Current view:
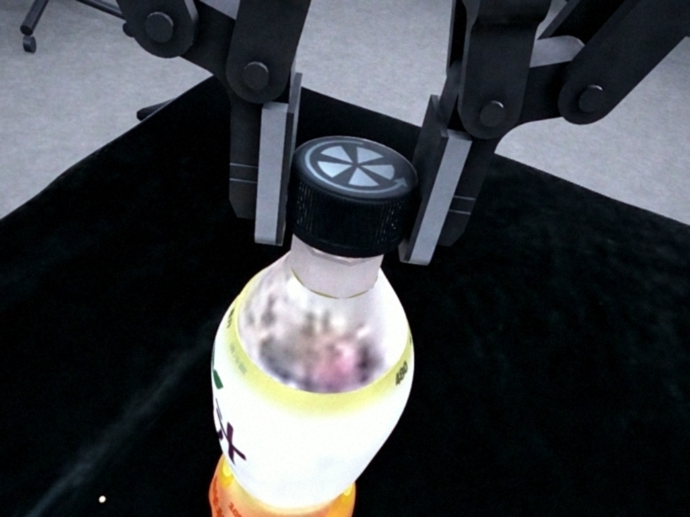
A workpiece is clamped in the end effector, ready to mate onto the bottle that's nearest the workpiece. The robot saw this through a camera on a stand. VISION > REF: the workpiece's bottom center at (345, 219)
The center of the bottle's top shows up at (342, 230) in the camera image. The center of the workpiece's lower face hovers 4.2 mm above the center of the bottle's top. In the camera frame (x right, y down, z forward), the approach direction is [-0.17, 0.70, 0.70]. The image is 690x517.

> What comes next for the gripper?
Swing the workpiece's back end 6 deg toward the camera, pivoting on its bottom. Then slide it straight on.

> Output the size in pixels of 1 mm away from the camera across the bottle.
2.5

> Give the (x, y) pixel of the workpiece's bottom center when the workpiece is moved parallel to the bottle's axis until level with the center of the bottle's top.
(342, 231)
